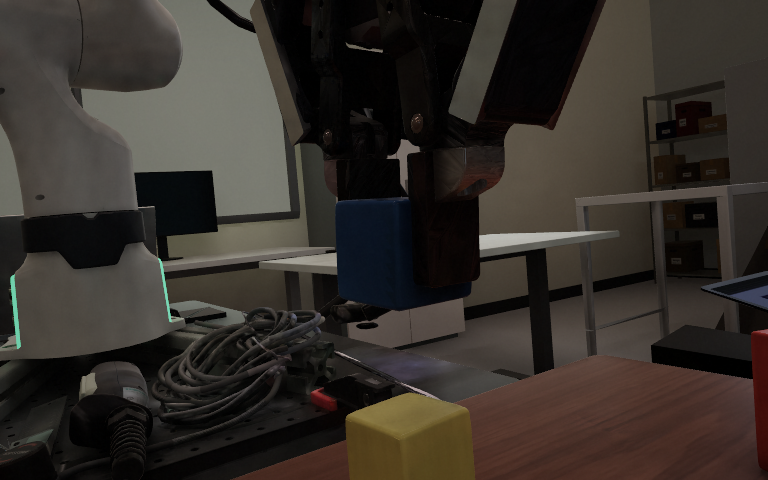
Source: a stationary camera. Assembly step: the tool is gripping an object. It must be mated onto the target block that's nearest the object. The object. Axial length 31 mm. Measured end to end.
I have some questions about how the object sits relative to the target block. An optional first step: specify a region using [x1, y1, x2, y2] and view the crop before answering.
[140, 50, 570, 480]
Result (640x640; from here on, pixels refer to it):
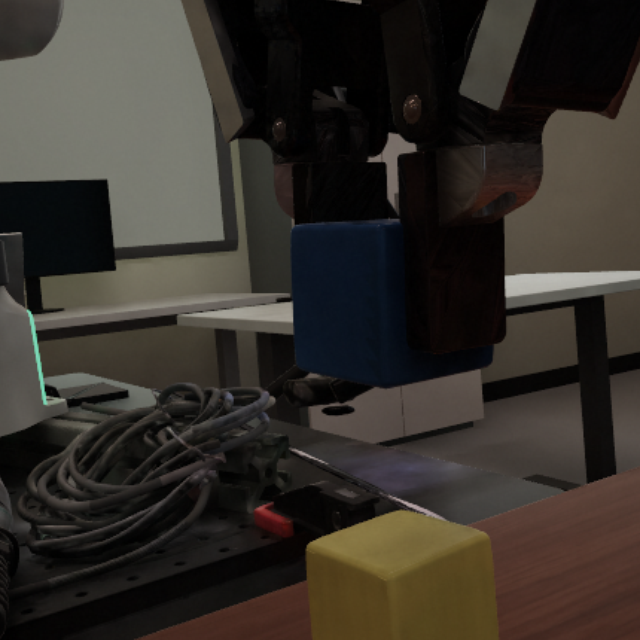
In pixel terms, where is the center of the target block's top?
(396, 536)
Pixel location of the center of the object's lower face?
(393, 369)
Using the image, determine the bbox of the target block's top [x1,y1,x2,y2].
[300, 506, 494, 573]
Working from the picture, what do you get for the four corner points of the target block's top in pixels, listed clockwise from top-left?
(300, 541), (401, 506), (494, 531), (390, 573)
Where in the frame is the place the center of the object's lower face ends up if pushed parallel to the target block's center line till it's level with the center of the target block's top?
(407, 538)
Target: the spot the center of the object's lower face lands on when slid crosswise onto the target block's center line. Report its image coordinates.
(382, 368)
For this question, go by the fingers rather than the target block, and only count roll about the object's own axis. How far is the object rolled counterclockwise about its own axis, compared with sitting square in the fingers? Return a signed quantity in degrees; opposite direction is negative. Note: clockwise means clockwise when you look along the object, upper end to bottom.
-1
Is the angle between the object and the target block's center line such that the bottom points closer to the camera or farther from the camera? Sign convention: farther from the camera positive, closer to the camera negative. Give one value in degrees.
+3
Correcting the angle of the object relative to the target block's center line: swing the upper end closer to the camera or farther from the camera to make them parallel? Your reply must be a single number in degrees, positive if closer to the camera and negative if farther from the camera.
-3
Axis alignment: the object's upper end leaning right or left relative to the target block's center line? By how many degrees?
right, 3°
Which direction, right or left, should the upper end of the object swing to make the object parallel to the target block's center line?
left
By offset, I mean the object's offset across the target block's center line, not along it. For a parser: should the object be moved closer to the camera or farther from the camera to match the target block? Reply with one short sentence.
It should be moved farther from the camera.
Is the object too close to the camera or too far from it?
Too close
